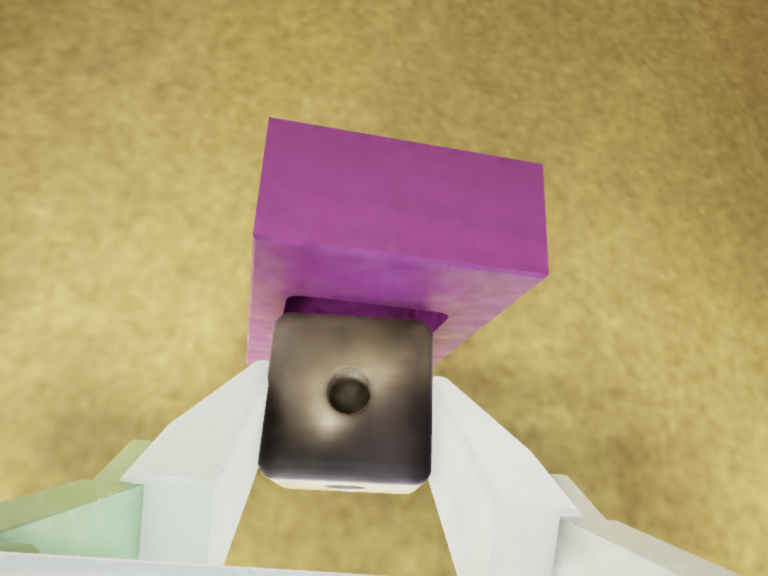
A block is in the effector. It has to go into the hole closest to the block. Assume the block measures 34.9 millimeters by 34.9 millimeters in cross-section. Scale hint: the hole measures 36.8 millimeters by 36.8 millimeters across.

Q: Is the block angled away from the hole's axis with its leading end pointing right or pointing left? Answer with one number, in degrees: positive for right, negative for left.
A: -0.2

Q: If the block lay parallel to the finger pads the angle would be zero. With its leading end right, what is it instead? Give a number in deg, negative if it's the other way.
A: -1.4

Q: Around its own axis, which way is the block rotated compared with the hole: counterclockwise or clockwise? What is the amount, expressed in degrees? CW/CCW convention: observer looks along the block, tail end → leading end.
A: 10.7 deg counterclockwise

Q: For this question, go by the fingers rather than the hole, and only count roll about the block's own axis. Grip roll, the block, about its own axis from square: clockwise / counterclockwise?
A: counterclockwise

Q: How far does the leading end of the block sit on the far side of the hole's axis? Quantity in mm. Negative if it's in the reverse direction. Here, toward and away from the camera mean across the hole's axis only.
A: -1.9

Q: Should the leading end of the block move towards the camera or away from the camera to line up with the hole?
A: away
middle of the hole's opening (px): (357, 328)
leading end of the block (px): (355, 335)
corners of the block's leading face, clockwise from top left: (275, 307), (432, 316), (418, 357), (292, 351)
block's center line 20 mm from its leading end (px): (349, 419)
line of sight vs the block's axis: 72.6 deg
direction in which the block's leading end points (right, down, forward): [0.04, -0.93, 0.37]
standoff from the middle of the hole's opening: 2.5 mm
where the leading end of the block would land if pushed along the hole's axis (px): (355, 325)
